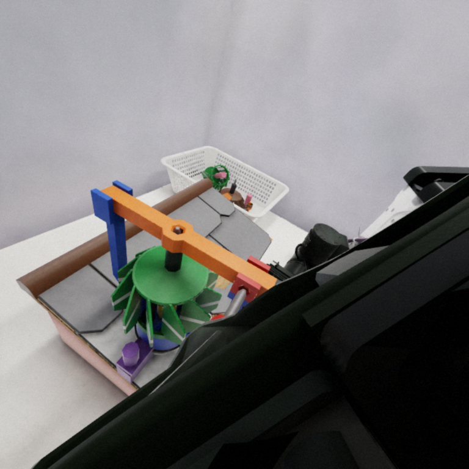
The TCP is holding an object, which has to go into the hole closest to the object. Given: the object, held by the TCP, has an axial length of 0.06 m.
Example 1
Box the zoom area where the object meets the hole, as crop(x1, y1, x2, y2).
crop(200, 250, 300, 350)
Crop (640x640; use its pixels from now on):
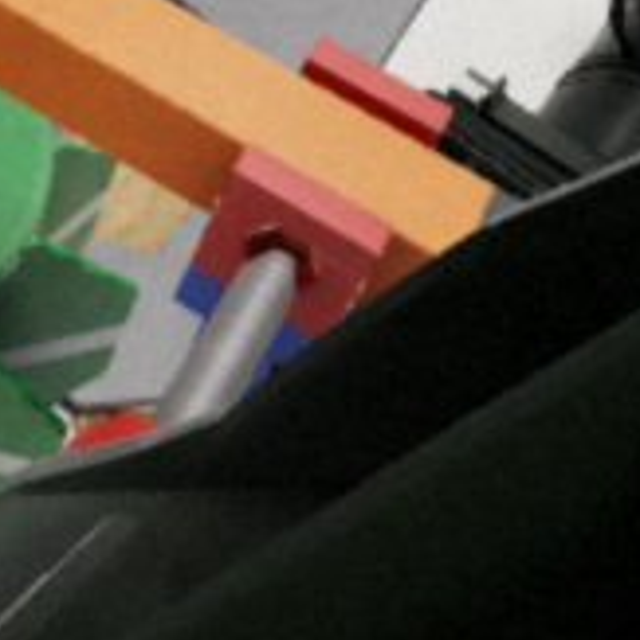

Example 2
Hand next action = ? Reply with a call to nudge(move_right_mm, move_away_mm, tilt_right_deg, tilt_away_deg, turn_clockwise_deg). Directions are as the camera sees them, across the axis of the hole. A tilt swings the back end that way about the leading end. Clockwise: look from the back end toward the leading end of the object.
nudge(-0.1, 9.5, 0, 11, 0)

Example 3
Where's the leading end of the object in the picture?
[279, 262]

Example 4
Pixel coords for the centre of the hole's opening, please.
[279, 259]

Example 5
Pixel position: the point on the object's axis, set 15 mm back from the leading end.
[225, 355]

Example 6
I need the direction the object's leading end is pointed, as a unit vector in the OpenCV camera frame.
[0.36, -0.36, 0.86]

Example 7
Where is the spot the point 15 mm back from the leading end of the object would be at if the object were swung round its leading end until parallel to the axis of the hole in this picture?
[215, 373]

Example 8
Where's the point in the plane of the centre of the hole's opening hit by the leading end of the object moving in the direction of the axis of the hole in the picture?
[309, 211]
